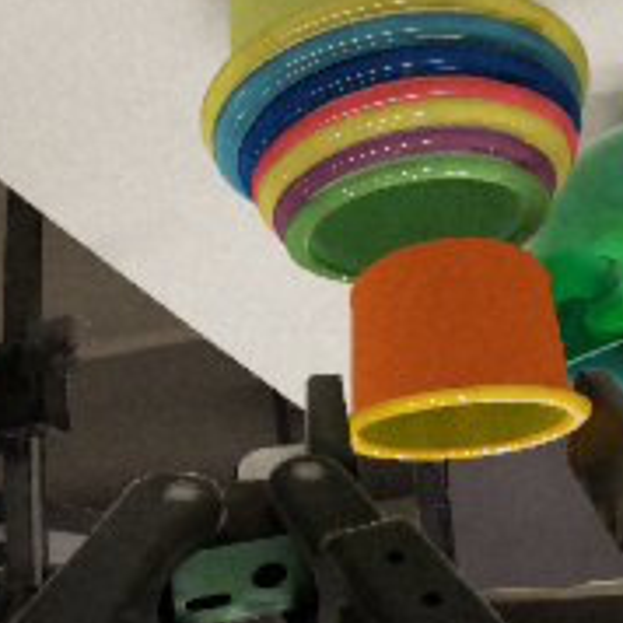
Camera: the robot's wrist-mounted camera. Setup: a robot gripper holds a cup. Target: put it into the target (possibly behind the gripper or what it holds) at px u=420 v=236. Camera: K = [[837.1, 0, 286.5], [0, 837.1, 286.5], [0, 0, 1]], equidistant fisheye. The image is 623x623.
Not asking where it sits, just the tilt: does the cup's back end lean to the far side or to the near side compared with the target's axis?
near side

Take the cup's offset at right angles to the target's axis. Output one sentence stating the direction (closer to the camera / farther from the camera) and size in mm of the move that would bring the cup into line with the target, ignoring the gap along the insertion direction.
Move it 10.3 mm closer to the camera.

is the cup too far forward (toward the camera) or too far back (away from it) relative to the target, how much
too far back, 10.3 mm

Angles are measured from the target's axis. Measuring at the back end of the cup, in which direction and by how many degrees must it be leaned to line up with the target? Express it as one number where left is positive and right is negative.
-3.5°

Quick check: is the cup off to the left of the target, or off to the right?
It's off to the right.
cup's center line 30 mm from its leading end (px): [461, 414]
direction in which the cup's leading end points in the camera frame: [-0.02, -0.91, 0.40]

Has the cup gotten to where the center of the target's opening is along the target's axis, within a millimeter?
no
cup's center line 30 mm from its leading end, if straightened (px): [470, 414]
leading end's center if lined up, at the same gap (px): [424, 261]
